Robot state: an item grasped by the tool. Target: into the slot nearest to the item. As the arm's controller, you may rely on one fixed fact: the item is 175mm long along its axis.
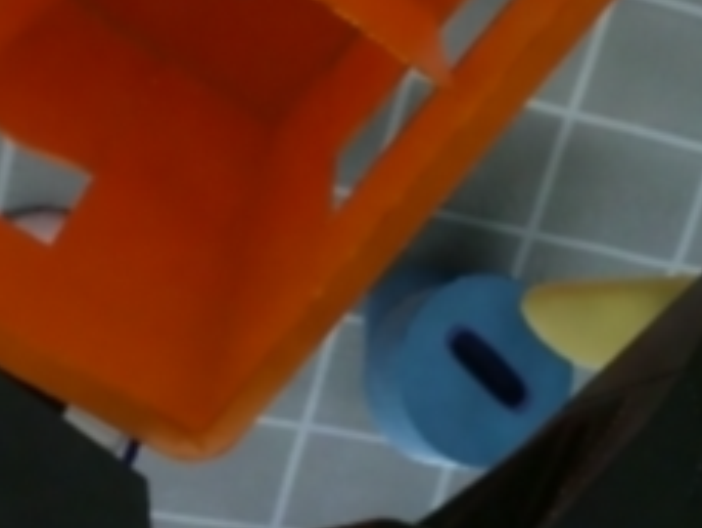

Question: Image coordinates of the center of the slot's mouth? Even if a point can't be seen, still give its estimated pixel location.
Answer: [489, 368]
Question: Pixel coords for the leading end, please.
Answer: [541, 329]
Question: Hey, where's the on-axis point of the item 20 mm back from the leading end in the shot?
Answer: [585, 323]
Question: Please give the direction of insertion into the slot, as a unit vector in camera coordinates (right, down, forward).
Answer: [-0.39, 0.30, 0.87]
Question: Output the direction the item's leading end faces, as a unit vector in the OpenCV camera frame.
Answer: [-0.44, 0.28, 0.86]
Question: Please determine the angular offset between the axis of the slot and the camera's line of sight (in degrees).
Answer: 20.7
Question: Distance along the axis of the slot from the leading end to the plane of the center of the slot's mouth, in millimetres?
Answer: 30.2 mm
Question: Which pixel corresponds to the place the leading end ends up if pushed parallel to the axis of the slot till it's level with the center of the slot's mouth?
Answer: [493, 339]
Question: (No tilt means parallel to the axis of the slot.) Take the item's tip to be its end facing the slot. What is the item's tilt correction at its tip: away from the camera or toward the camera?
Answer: The tip needs 2.6° away from the camera.
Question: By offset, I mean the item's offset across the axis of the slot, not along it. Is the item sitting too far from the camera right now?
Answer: Yes
